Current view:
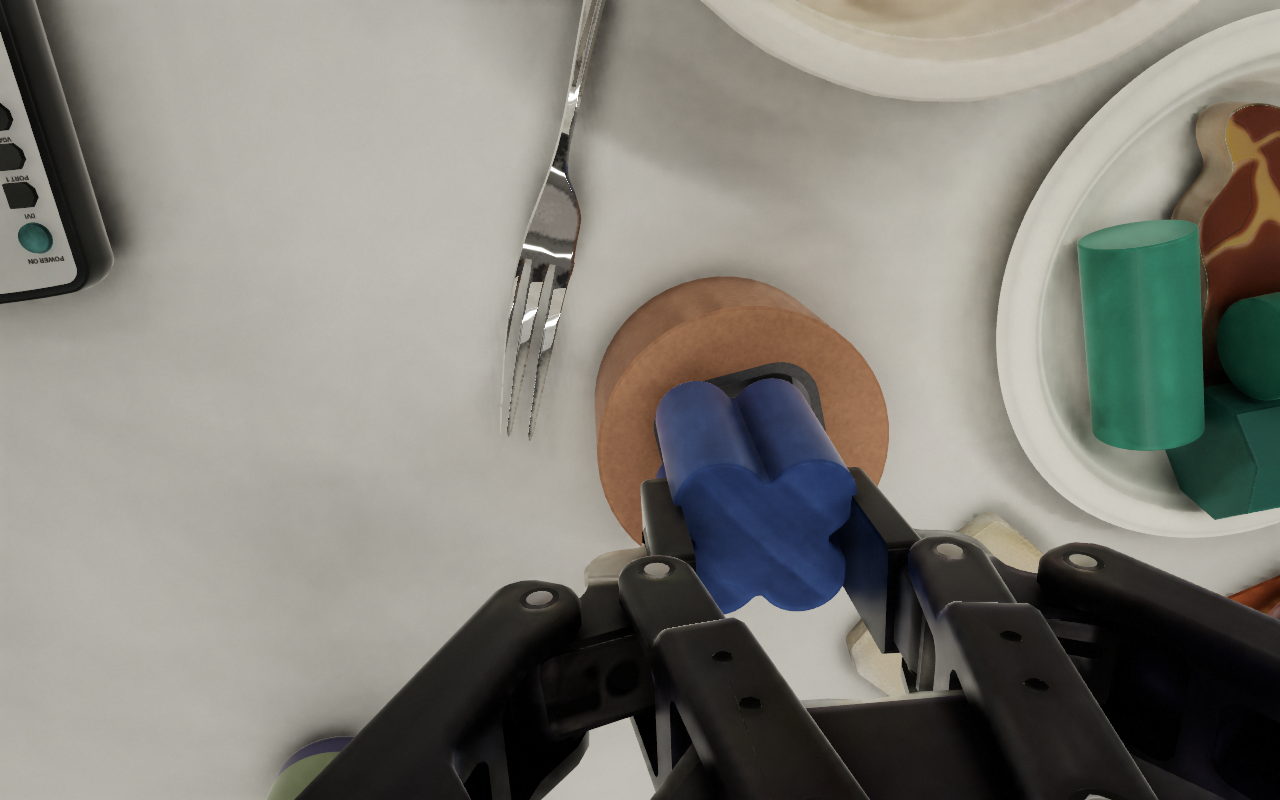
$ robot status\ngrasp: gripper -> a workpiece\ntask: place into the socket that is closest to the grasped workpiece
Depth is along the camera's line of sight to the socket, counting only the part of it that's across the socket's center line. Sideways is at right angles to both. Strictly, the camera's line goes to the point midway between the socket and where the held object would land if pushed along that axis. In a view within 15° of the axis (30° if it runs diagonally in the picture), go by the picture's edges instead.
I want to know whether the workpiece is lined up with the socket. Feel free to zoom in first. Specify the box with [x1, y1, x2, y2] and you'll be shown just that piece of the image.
[500, 260, 820, 580]
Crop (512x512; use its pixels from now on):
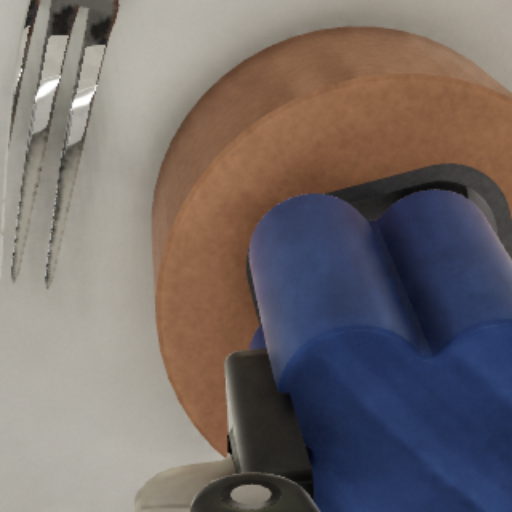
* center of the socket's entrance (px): (392, 306)
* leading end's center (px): (366, 299)
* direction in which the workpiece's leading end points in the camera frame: [-0.08, -0.43, 0.90]
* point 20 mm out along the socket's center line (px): (419, 359)
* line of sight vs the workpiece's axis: 31 degrees
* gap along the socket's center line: 10.6 mm
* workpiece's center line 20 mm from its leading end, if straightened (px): (392, 355)
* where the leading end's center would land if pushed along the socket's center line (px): (354, 274)
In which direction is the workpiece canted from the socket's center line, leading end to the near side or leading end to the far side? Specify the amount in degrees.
6 degrees to the near side
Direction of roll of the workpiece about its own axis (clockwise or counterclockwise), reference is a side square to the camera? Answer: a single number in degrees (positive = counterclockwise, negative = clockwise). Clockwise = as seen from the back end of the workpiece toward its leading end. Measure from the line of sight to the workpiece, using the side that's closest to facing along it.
-20
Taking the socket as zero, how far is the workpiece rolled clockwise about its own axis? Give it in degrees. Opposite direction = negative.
+14
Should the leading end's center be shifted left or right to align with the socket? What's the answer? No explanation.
right
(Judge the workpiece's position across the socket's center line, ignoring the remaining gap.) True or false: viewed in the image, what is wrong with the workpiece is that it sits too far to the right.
False
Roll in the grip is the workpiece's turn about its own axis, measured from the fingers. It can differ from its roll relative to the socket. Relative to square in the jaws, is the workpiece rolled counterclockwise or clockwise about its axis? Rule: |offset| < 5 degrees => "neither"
neither
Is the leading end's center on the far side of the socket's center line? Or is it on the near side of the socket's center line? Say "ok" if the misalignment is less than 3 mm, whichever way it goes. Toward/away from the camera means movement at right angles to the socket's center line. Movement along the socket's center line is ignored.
near side
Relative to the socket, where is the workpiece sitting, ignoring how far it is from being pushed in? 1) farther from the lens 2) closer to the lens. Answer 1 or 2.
2
